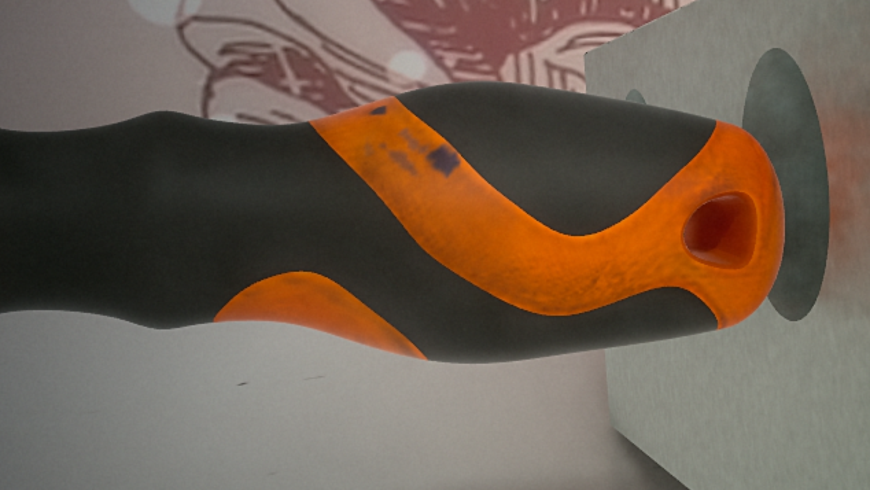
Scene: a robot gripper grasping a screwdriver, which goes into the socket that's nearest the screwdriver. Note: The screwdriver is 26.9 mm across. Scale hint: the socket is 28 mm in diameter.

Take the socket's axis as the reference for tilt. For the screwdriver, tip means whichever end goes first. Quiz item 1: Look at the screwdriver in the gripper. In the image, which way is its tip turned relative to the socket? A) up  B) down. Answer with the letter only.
B

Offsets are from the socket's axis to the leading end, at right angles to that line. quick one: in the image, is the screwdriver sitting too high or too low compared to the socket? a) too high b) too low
b

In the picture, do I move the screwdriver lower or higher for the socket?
Move it higher in the picture.

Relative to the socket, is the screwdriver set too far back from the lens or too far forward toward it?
Too far forward toward the lens, 0.9 mm.

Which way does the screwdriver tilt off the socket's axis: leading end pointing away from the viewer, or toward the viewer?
away

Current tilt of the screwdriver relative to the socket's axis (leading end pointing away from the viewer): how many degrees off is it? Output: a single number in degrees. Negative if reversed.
+3

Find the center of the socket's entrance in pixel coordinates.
(780,185)

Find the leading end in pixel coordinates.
(772,225)

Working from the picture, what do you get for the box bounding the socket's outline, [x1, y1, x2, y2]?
[740, 48, 829, 320]

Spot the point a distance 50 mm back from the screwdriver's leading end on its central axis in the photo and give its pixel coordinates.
(260,226)

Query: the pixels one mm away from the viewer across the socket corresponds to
3.1

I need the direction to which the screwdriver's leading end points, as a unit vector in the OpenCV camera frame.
[0.96, 0.00, 0.29]

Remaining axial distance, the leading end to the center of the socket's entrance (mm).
1.6 mm

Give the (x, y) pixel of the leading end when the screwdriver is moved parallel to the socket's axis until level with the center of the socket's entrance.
(786,224)

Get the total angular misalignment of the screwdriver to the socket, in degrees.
5°
